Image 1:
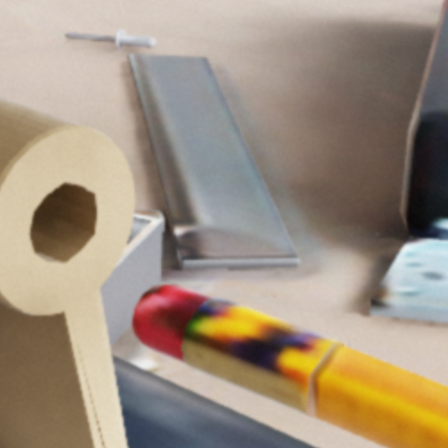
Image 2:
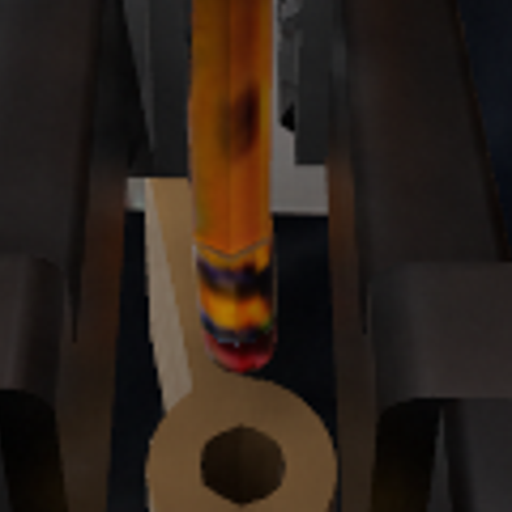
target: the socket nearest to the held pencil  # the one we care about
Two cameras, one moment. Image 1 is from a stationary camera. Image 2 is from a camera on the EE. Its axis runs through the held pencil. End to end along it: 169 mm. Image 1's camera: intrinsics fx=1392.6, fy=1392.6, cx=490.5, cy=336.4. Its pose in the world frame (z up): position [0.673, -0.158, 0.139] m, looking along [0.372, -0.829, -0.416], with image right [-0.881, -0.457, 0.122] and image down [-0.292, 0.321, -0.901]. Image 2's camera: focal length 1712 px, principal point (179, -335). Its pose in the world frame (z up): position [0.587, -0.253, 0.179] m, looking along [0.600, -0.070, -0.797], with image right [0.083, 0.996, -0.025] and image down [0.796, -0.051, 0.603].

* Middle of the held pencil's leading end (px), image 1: (151, 311)
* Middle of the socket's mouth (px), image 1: (65, 223)
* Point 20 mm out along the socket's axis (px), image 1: (208, 278)
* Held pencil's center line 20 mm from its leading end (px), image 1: (305, 373)
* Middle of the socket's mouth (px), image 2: (242, 464)
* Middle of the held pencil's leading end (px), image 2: (239, 350)
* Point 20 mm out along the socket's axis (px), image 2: (243, 365)
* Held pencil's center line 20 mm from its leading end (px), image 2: (236, 241)
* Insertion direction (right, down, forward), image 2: [0.01, 0.80, 0.60]
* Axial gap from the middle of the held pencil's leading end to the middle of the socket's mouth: 1.22 cm
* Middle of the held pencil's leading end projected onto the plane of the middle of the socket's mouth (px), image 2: (238, 410)
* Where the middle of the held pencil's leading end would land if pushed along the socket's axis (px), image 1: (67, 277)

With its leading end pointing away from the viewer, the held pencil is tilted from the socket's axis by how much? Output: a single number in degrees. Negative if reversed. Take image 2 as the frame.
0

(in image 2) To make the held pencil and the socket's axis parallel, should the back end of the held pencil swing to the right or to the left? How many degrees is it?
1° right

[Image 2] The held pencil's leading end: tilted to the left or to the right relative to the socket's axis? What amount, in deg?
1° right

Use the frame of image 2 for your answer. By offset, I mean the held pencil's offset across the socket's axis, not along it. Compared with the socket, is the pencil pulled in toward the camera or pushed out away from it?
Pushed out

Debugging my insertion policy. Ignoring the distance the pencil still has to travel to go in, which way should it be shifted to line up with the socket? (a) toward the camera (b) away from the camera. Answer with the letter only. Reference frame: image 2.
a
